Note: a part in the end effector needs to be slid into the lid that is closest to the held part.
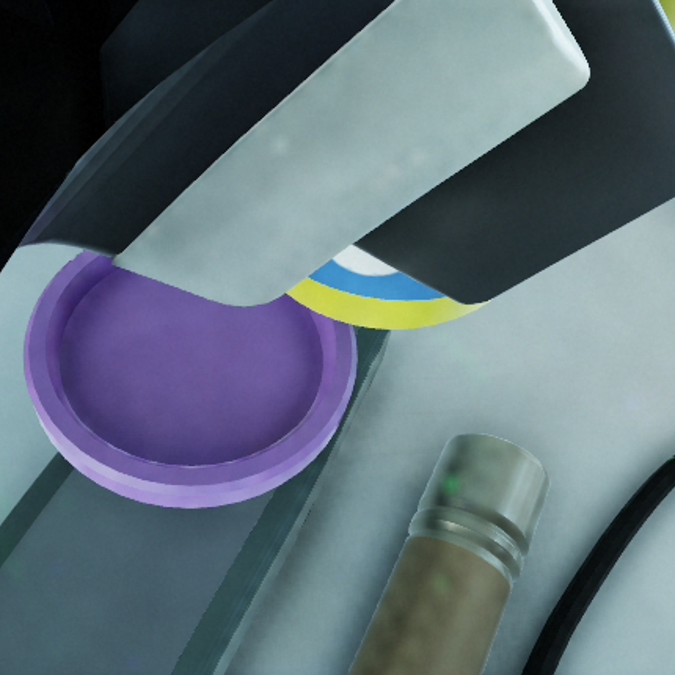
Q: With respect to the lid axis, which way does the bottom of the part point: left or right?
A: Right

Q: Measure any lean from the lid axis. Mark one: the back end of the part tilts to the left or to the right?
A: left

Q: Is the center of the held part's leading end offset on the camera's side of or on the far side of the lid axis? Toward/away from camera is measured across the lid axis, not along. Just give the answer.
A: Far side

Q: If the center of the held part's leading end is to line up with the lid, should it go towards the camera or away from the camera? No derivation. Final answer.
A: Towards

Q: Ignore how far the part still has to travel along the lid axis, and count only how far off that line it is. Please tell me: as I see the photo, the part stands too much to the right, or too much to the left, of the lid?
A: Too much to the right

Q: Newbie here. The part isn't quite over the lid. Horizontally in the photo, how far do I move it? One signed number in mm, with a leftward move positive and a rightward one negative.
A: +25 mm

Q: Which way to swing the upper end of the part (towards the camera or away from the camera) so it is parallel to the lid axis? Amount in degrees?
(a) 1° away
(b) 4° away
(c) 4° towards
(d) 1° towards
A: b

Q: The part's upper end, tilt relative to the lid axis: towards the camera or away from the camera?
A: Towards

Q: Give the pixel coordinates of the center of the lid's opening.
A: (192, 335)

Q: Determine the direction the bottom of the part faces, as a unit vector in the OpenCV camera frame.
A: [0.03, 0.51, 0.86]

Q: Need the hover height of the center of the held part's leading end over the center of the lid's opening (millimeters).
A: 23 mm

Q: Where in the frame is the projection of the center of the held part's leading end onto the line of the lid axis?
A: (187, 232)
